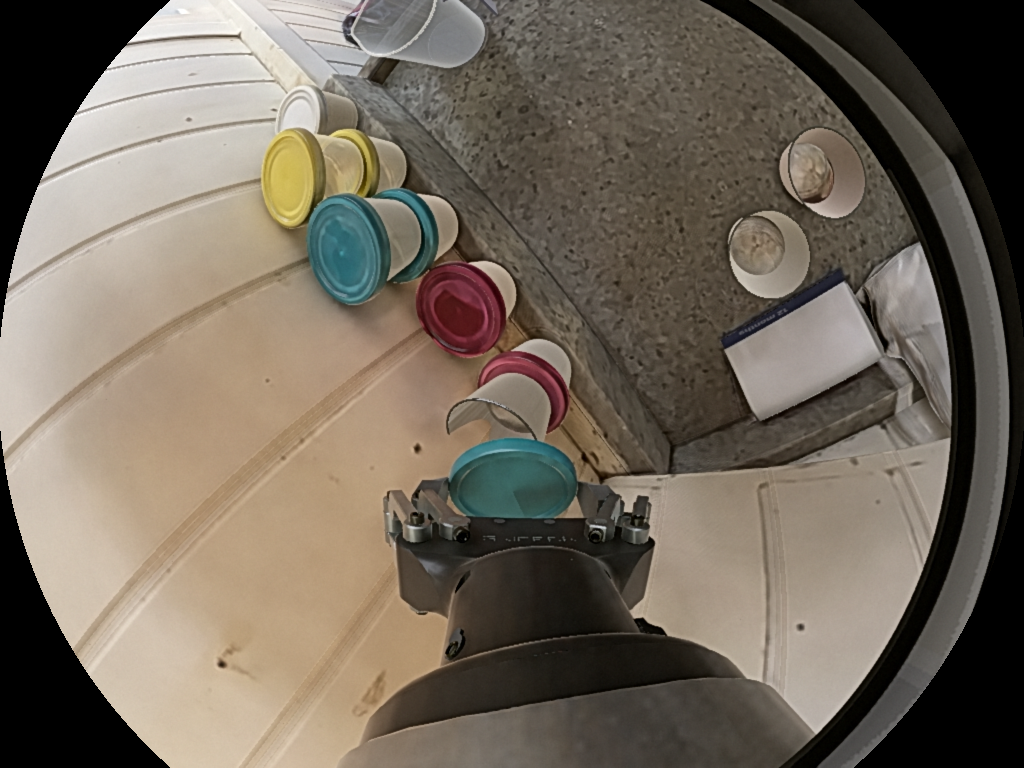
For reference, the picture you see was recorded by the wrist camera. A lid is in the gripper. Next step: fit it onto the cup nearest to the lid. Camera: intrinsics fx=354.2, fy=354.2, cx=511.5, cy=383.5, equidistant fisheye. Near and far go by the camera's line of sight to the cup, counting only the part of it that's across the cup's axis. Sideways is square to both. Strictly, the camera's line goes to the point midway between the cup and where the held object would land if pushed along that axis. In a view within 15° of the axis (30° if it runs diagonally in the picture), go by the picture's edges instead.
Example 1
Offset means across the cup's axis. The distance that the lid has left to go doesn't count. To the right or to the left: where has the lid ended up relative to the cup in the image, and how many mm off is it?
To the right, 27.3 mm
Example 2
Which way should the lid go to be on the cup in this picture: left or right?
left
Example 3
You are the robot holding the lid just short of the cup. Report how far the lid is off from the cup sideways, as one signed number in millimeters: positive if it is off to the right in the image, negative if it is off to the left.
+27.3 mm
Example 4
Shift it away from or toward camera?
Away
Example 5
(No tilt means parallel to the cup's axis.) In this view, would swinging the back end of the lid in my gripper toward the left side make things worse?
No
